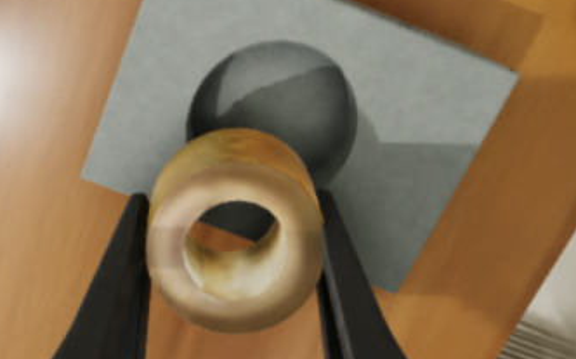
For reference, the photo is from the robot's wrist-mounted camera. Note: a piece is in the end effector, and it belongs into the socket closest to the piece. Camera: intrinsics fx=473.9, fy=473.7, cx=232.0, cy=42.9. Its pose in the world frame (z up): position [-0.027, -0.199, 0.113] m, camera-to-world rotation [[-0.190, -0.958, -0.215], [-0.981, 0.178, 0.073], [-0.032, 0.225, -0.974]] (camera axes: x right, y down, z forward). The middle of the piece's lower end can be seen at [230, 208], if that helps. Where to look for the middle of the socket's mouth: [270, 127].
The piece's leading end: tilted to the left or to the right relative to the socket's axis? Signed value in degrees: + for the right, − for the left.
-1
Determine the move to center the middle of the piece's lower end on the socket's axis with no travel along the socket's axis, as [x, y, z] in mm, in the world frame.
[17.4, -14.2, 0.0]
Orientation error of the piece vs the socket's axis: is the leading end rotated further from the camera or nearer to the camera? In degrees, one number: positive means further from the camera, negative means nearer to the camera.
0
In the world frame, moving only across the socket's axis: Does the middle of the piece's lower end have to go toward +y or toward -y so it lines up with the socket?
-y
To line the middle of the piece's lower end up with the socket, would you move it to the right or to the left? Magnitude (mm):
11.0 mm right
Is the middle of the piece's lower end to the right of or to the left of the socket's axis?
Left
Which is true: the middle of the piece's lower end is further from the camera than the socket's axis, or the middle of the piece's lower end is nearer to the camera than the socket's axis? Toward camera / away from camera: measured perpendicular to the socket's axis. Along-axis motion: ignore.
Further
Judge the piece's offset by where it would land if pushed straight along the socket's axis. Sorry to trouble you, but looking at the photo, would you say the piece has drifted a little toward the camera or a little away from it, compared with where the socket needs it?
away
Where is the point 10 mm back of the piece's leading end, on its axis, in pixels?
[229, 232]
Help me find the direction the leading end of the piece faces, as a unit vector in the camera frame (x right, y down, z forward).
[0.02, -0.23, 0.97]
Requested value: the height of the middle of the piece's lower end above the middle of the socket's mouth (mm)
7.4
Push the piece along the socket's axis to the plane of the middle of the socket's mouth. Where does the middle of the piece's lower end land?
[231, 193]
